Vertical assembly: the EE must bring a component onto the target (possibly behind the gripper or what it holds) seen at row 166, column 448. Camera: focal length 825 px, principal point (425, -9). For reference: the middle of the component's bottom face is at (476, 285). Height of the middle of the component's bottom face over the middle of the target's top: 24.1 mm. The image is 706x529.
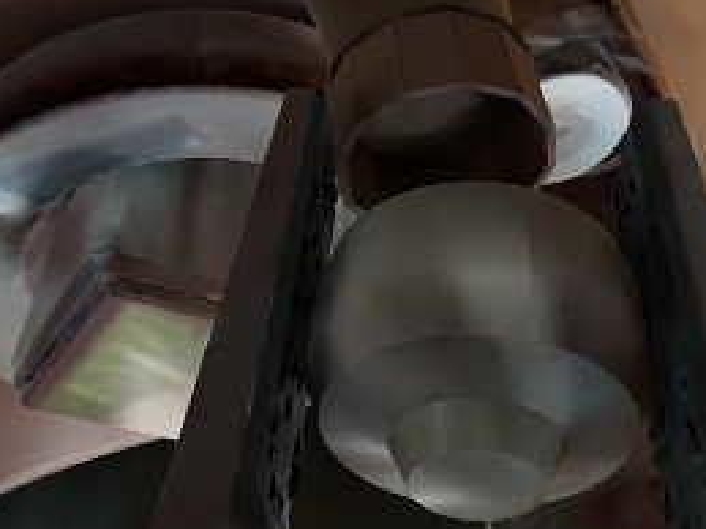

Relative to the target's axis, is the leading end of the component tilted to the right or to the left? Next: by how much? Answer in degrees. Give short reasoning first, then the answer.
Leading end at (476, 285)
20 mm back along its center line: (477, 431)
If it were straight, that would be at (510, 434)
The difference has a component of 31.1 px to the left
At about 8.55 px/mm, that's 31.1 / 8.55 = 3.6 mm
Its back end leans asin(3.6 / 20) = 10° that way, so its leading end points to the right
Answer: 10° right

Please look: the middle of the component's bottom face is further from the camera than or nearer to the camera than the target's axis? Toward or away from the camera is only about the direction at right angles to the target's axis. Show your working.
Leading end at (476, 285), target at (448, 166)
Gap along the axis ≈ 24.1 mm
Pushed straight on, it lands at (447, 154)
Its miss has a component of 12.0 px nearer to the camera
Scale that way ≈ 4.16 px/mm
Offset = 12.0 / 4.16 = 2.9 mm
Answer: nearer

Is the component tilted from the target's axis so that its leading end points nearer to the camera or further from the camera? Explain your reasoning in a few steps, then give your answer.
If it were straight, the component would be seen about 57° from end-on
It's seen about 53° from end-on
Its back end leans 57 - 53 = 4° nearer to the camera, so its leading end points further from the camera
Answer: further
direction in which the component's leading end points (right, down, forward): [0.05, -0.55, 0.83]
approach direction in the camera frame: [-0.15, -0.59, 0.79]
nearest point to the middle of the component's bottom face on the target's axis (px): (477, 297)
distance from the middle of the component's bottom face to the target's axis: 2.9 mm
